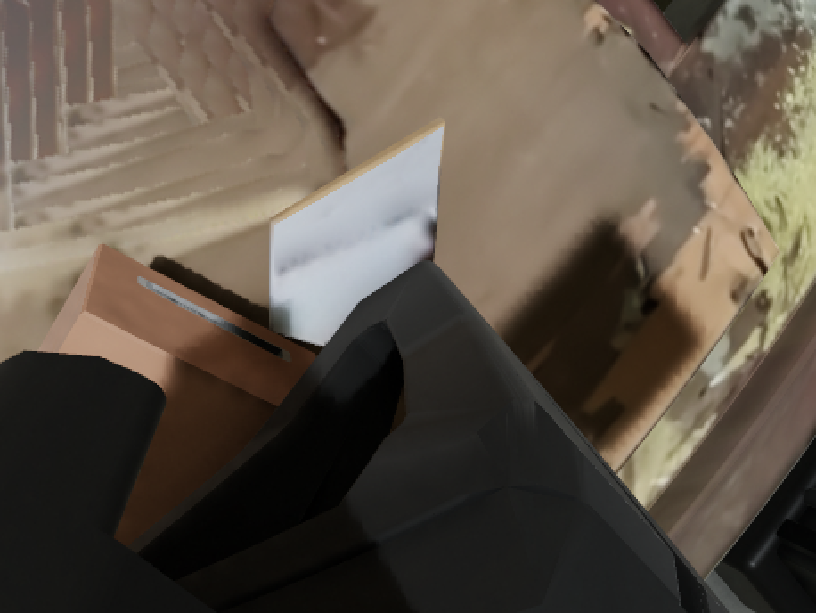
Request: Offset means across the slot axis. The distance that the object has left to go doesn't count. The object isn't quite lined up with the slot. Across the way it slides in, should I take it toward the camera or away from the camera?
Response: away
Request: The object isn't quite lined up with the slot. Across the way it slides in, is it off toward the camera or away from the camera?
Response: toward
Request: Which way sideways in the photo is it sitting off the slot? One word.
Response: right
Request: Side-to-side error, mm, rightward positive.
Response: 11.0 mm
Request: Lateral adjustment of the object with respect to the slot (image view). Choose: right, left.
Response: Left
